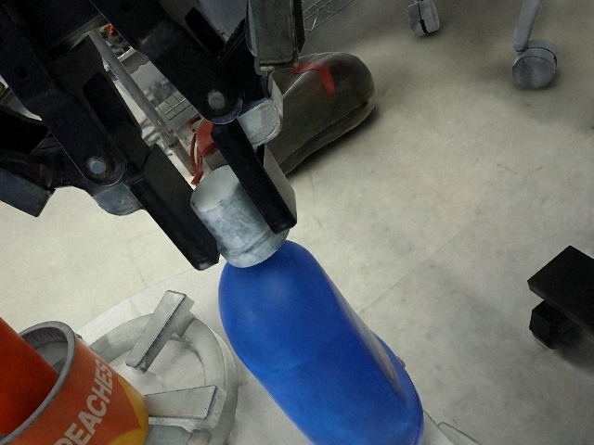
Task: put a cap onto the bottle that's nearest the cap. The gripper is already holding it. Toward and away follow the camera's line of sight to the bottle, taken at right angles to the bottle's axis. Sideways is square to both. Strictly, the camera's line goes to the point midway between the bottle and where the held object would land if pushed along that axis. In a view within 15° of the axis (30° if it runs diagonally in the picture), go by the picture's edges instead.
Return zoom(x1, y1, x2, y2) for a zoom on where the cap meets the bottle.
zoom(160, 140, 310, 290)
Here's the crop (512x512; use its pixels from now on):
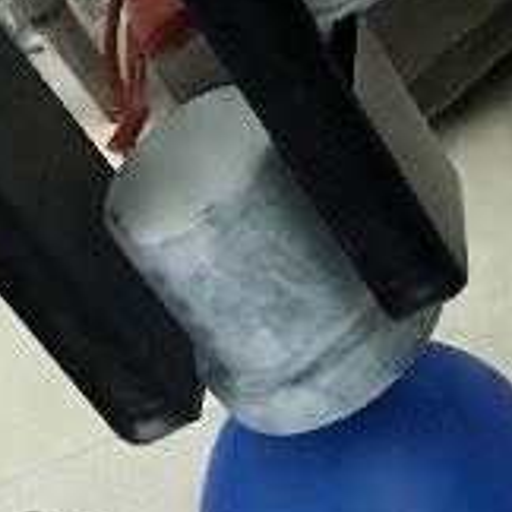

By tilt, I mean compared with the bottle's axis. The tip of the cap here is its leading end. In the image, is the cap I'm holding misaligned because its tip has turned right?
Yes

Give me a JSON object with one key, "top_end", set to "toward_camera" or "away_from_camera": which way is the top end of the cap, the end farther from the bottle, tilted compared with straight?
{"top_end": "away_from_camera"}

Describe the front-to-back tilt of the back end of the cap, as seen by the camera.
Leaning away from the camera

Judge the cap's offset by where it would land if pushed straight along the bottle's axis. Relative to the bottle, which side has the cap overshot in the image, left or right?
Right

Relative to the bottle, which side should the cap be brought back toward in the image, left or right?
Left

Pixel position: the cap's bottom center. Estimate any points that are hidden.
[335, 328]

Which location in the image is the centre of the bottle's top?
[297, 417]

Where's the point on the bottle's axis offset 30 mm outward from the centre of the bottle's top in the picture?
[133, 210]

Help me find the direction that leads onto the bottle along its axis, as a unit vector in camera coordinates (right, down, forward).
[0.43, 0.65, 0.63]

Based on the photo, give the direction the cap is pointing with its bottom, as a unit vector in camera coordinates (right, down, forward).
[0.49, 0.63, 0.60]

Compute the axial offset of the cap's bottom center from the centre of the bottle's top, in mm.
5.8

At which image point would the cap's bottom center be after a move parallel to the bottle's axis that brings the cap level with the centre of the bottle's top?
[363, 366]

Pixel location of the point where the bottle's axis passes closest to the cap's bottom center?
[268, 381]
